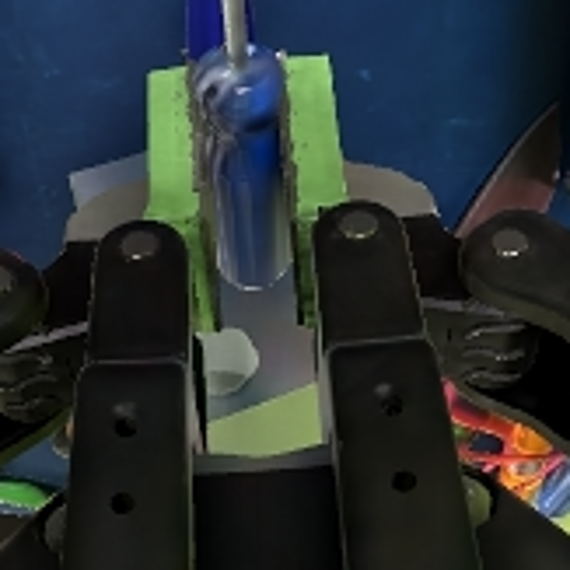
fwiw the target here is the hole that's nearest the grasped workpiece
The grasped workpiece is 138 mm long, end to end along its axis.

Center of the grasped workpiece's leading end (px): (253, 262)
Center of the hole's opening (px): (214, 359)
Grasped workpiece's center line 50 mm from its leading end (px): (241, 105)
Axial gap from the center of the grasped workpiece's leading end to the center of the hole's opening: 32 mm
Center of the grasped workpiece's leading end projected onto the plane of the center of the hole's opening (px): (258, 349)

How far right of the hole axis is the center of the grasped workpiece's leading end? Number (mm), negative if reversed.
10

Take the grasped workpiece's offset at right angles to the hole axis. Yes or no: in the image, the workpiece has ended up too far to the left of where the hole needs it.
No

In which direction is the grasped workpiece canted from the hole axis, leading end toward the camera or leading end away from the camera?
Away

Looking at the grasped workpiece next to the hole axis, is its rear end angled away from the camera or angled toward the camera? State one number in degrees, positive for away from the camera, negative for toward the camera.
-8

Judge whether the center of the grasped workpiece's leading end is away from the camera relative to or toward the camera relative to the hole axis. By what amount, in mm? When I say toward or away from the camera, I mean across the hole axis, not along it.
Away, 2 mm

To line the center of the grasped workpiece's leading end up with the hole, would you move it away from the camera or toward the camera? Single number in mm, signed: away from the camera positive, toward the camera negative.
-2
